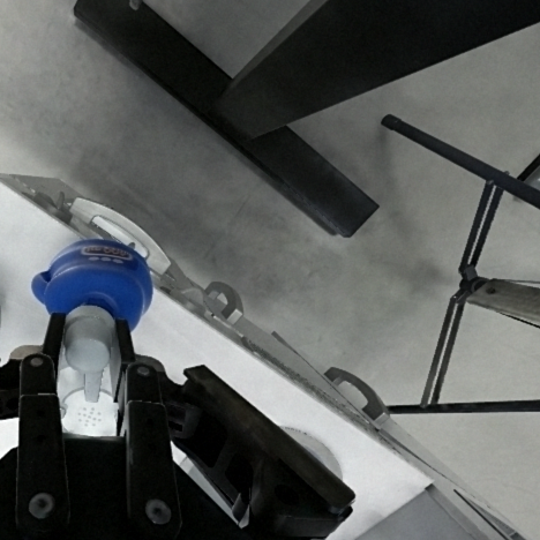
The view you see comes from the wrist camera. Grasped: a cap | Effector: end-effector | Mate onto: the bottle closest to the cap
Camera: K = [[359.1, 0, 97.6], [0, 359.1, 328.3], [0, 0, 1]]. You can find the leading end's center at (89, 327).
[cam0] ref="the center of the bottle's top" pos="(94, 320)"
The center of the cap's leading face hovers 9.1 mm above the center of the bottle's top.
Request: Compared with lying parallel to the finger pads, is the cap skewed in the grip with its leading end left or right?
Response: right

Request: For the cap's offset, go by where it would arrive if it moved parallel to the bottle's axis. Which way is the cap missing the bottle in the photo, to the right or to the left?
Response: It's missing it to the left.

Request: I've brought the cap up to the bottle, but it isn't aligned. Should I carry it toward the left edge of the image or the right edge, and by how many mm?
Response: The right edge, 1.8 mm

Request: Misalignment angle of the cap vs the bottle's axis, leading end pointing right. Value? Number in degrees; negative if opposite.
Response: -4.2

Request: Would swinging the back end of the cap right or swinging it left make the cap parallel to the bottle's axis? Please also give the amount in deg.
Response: 4.2° left

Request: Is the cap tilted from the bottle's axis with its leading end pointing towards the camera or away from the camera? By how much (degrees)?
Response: 9.4° towards

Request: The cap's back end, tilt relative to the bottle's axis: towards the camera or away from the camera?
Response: away
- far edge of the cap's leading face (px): (84, 348)
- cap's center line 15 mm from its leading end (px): (88, 345)
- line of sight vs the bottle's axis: 20.9°
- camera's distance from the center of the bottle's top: 18.0 cm
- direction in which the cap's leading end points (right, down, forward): [0.02, -0.53, 0.85]
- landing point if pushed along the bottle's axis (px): (90, 321)
